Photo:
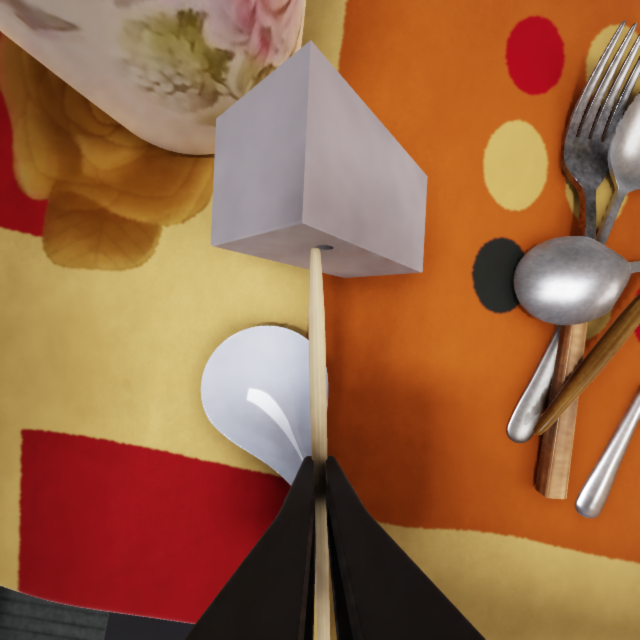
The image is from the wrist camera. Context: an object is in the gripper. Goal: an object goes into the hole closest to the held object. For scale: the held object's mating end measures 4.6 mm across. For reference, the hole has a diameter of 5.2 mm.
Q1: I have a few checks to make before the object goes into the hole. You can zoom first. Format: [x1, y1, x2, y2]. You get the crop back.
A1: [280, 220, 380, 320]
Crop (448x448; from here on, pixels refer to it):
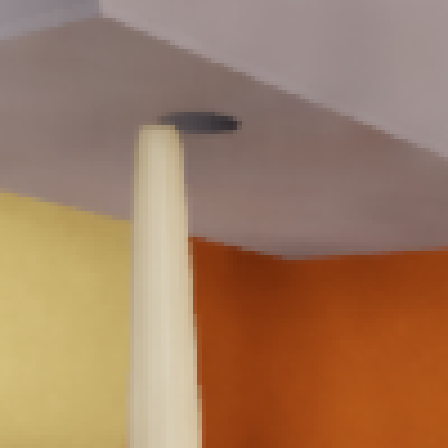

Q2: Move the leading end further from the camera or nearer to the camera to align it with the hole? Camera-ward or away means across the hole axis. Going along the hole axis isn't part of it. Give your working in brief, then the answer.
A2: Leading end at (157, 125), hole at (198, 123)
Gap along the axis ≈ 0.8 mm
Pushed straight in, it lands at (158, 112)
Its miss has a component of 8.7 px nearer to the camera
Scale that way ≈ 4.14 px/mm
Offset = 8.7 / 4.14 = 2.1 mm
Answer: further

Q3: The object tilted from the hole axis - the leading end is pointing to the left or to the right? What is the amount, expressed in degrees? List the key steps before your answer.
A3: Leading end at (157, 125)
10 mm back along its center line: (161, 288)
If it were straight, that would be at (149, 289)
The difference has a component of 11.1 px to the right
At about 16.1 px/mm, that's 11.1 / 16.1 = 0.7 mm
Its back end leans asin(0.7 / 10) = 4° that way, so its leading end points to the left
Answer: left, 4°

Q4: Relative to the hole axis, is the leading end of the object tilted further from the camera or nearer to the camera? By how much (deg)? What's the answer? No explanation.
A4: nearer, 15°

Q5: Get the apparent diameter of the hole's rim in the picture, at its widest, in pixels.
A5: 84 px

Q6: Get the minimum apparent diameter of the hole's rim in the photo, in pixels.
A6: 21 px

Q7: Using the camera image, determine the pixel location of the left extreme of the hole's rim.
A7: (157, 121)

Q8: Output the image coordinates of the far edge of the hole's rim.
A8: (197, 133)

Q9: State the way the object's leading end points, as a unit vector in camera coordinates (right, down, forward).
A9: [-0.02, -0.96, -0.27]

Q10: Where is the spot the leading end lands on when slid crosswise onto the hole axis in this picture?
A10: (198, 135)

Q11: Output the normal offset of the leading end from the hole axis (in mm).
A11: 3.3 mm
